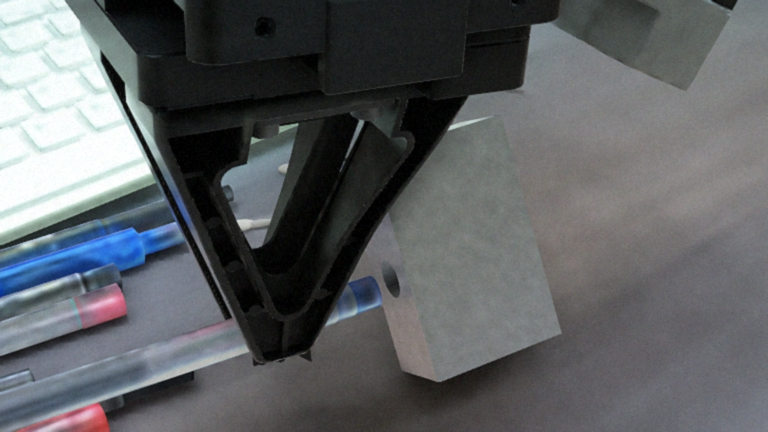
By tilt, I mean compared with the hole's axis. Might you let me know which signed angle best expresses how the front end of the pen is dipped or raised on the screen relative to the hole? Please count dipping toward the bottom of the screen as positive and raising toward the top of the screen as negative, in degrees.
+2°
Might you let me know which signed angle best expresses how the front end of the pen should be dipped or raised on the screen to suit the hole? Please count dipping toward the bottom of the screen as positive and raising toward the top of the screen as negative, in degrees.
-2°
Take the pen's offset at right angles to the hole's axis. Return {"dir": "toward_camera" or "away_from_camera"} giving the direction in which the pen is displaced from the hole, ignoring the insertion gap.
{"dir": "away_from_camera"}
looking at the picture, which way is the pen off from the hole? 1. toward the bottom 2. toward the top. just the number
1
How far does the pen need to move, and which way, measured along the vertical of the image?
1 mm toward the top
